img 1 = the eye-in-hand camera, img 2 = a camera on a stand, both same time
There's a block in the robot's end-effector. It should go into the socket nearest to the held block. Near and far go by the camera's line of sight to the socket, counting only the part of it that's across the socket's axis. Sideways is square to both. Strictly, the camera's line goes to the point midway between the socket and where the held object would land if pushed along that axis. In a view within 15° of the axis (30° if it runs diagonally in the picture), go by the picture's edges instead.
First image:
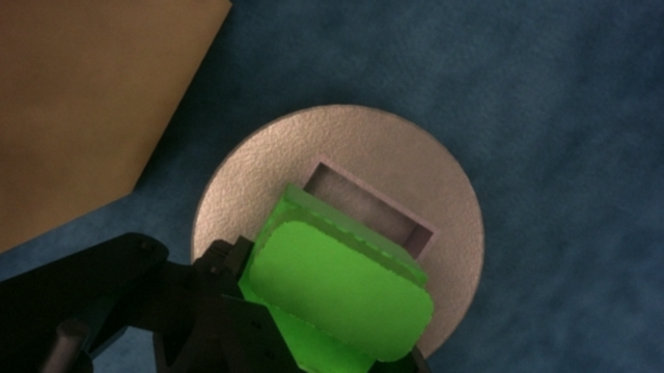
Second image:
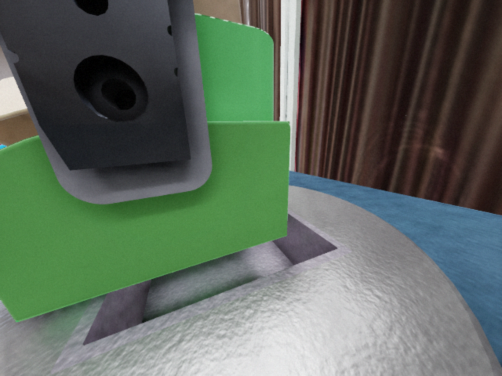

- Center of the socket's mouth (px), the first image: (341, 254)
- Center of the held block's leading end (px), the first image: (313, 273)
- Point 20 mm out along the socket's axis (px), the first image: (345, 269)
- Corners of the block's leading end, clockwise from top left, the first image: (288, 181), (405, 248), (336, 358), (219, 298)
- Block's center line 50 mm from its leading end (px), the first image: (317, 327)
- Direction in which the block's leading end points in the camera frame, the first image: [-0.08, -0.15, 0.99]
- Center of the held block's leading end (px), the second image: (183, 217)
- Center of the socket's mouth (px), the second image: (219, 225)
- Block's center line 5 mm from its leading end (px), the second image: (181, 206)
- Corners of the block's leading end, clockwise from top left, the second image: (117, 205), (231, 187), (287, 236), (14, 324)
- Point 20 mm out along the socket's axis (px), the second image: (213, 179)
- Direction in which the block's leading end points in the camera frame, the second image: [0.04, 0.95, 0.31]
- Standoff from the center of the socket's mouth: 3.4 mm
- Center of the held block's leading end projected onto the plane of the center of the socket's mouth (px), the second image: (185, 224)
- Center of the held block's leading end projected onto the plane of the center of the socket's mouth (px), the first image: (312, 270)
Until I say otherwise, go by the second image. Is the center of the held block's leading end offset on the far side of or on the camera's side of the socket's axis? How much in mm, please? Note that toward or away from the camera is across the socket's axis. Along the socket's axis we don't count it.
Far side, 6.8 mm
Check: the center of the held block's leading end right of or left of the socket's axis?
Left
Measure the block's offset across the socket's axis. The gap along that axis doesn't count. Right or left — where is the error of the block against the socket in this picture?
Left
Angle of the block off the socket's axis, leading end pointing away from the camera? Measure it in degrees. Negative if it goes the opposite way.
+1
